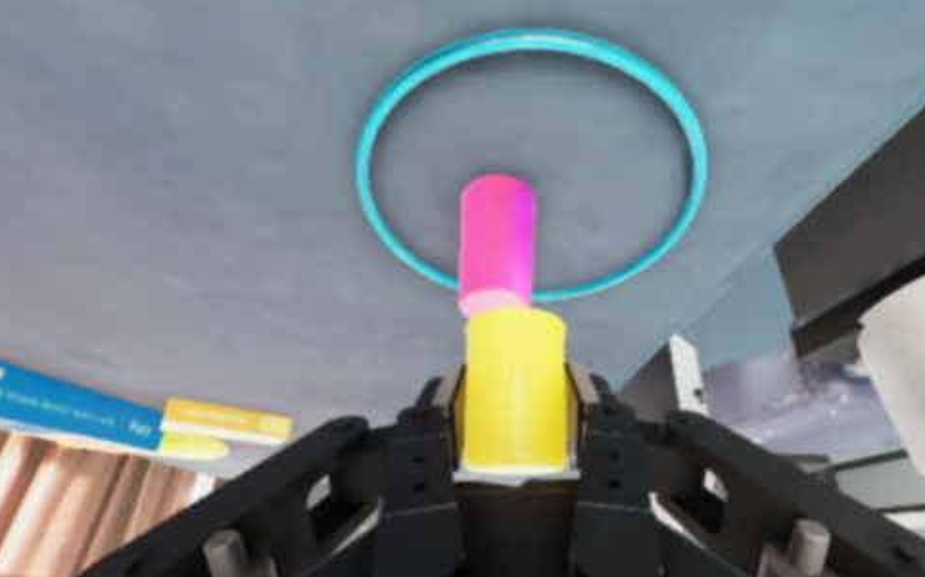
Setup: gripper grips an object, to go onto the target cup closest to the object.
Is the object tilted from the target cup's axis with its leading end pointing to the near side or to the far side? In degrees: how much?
4° to the near side
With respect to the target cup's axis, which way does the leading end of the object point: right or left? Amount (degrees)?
1° left
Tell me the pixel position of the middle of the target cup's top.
x=494, y=309
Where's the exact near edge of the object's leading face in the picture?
x=517, y=307
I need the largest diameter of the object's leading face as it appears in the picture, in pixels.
99
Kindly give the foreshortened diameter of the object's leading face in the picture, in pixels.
40
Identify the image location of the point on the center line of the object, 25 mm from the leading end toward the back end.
x=515, y=393
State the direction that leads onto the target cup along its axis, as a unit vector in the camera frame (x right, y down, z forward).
[0.01, -0.91, 0.42]
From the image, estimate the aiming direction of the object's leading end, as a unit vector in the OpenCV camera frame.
[0.00, -0.93, 0.36]
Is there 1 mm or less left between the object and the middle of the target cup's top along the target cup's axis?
no
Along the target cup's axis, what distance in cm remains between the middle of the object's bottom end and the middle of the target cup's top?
0.94 cm
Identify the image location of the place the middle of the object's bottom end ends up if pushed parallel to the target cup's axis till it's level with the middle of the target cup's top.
x=515, y=307
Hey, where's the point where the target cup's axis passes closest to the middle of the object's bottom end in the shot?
x=493, y=331
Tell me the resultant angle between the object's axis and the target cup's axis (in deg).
4
